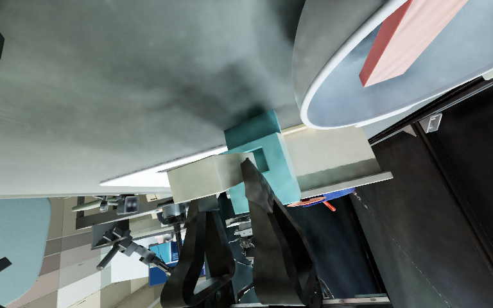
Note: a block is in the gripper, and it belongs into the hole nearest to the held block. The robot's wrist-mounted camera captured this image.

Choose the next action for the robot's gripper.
Shift the block 5 mm closer to the camera. Then slide it straight in.
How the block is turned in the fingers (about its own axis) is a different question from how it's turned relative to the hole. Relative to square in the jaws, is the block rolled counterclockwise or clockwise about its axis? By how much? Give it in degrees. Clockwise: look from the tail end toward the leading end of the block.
6° clockwise
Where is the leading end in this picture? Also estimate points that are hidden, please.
(240, 167)
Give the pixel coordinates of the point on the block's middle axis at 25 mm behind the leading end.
(228, 170)
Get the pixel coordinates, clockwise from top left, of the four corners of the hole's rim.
(226, 158), (261, 145), (270, 171), (233, 182)
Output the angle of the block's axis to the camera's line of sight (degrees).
24
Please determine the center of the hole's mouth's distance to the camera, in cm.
16.4 cm
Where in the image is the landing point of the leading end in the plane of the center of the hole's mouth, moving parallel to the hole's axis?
(243, 166)
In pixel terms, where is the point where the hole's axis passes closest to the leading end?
(243, 165)
